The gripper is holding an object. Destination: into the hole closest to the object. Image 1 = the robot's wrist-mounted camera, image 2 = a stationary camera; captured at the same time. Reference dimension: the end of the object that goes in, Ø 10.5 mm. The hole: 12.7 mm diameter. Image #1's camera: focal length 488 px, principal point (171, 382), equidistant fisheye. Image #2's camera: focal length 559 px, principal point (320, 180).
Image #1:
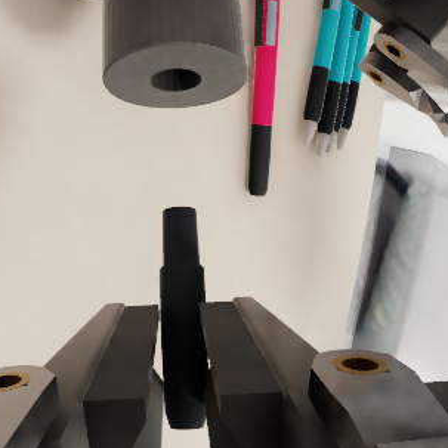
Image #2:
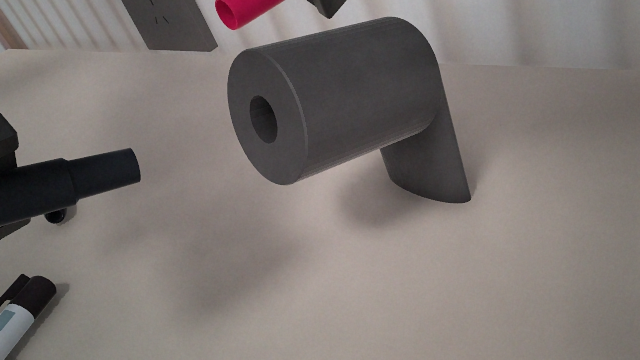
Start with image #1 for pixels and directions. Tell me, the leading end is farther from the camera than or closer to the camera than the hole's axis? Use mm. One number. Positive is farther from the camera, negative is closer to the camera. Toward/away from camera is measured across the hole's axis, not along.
1
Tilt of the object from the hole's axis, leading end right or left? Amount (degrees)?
0°
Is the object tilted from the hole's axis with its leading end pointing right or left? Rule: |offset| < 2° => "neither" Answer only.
neither
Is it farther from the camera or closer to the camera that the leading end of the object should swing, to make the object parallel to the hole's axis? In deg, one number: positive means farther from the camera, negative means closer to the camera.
-5
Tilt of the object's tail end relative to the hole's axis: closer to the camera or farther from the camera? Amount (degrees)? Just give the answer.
closer, 5°
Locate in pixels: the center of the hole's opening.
(175, 80)
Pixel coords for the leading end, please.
(179, 211)
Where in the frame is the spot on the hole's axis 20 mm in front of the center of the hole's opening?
(179, 152)
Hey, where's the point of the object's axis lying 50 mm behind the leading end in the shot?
(187, 425)
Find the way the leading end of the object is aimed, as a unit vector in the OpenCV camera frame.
[-0.04, -1.00, -0.05]
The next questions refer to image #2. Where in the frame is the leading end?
(134, 165)
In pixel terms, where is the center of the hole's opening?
(263, 119)
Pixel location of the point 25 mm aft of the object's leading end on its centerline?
(10, 195)
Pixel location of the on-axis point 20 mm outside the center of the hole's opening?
(192, 142)
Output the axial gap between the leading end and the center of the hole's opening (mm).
35 mm
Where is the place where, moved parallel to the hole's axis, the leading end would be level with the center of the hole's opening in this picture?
(263, 123)
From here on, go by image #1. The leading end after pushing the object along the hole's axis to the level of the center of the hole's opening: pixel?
(173, 81)
